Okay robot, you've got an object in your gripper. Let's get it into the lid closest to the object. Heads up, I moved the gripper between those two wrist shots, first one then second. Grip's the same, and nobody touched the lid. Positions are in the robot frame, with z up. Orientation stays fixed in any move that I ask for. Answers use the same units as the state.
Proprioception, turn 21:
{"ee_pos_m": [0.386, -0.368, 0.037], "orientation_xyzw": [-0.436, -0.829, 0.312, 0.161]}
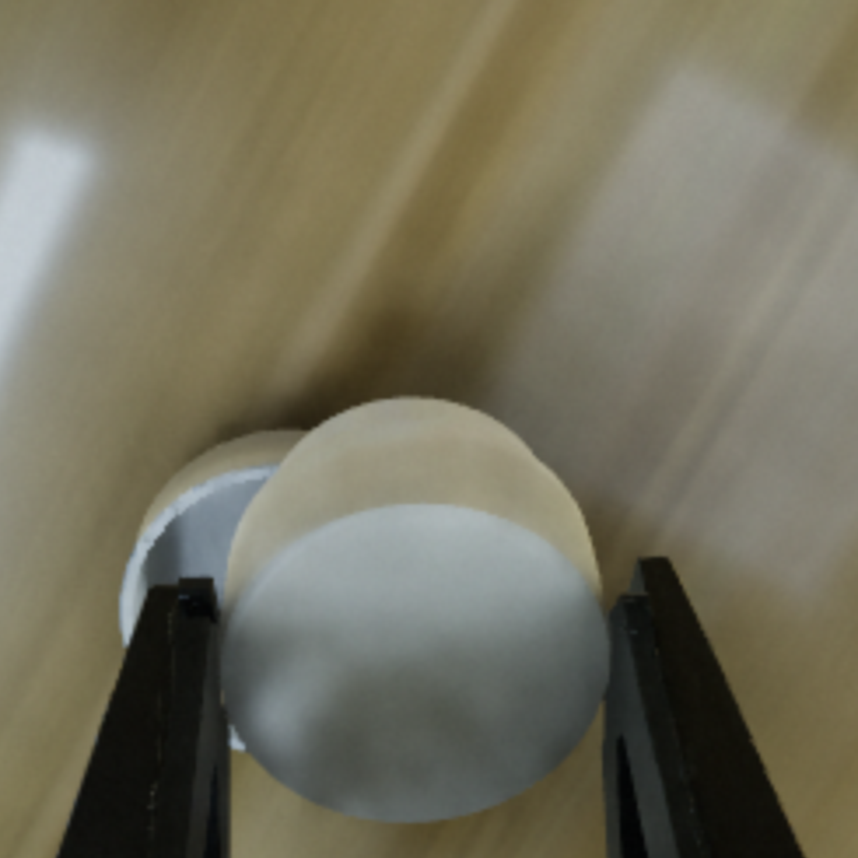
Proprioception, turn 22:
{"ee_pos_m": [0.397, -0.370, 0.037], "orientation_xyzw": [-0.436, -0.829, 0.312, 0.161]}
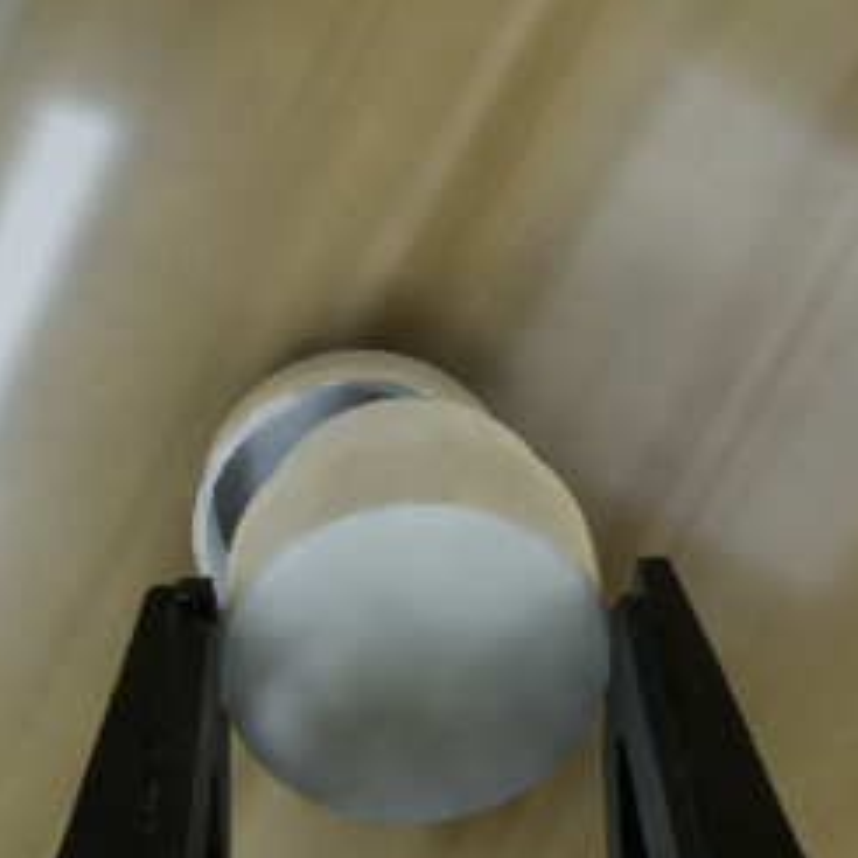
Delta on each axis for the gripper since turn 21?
[0.011, -0.002, 0.000]
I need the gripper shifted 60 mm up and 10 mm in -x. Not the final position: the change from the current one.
[-0.010, 0.000, 0.060]
